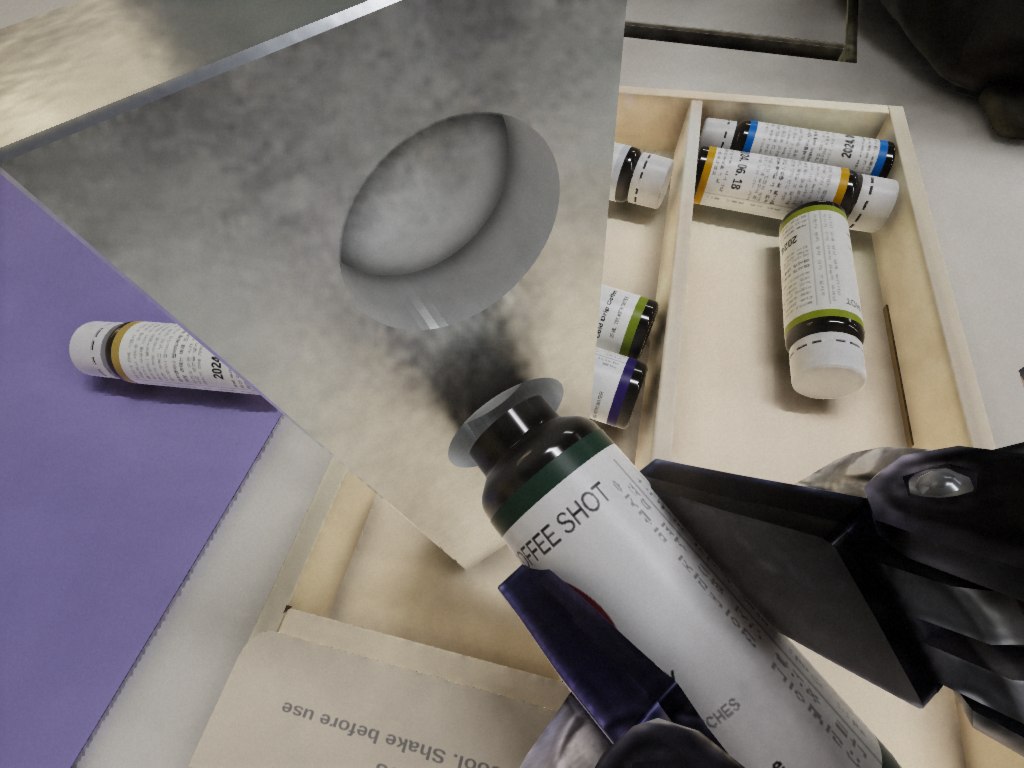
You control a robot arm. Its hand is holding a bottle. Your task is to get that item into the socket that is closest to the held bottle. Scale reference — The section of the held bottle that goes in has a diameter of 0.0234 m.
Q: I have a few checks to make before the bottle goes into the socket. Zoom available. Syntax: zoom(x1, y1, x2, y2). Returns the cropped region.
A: zoom(290, 138, 920, 768)
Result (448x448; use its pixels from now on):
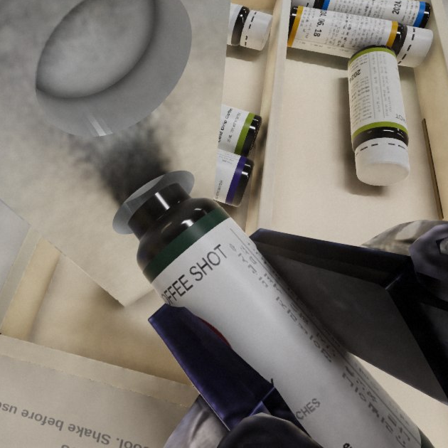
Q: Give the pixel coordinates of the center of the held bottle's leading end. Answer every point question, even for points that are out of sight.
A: [154, 205]
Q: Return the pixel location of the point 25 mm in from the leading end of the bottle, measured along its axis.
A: [224, 291]
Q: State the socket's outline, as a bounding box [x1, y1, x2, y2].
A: [112, 170, 194, 234]
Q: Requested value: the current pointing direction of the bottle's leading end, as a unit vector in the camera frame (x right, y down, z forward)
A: [-0.62, -0.73, 0.30]
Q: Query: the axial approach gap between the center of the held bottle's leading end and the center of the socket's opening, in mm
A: 1.7
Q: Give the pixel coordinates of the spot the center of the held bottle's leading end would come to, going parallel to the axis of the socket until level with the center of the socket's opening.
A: [150, 200]
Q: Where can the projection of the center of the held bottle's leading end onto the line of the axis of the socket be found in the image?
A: [158, 209]
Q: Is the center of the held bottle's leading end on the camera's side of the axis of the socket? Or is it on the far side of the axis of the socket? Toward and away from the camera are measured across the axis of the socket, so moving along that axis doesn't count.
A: camera's side
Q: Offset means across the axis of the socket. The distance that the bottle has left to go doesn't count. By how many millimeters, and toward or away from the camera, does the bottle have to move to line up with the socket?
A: 3.4 mm away from the camera.
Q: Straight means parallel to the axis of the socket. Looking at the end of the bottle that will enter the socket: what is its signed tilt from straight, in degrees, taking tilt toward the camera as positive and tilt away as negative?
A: 9.7°
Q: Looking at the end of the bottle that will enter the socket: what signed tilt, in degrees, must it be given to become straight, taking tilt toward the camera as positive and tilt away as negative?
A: -9.7°
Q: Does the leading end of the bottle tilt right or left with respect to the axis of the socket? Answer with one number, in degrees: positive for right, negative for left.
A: -4.3
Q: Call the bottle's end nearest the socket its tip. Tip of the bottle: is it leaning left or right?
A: Left.
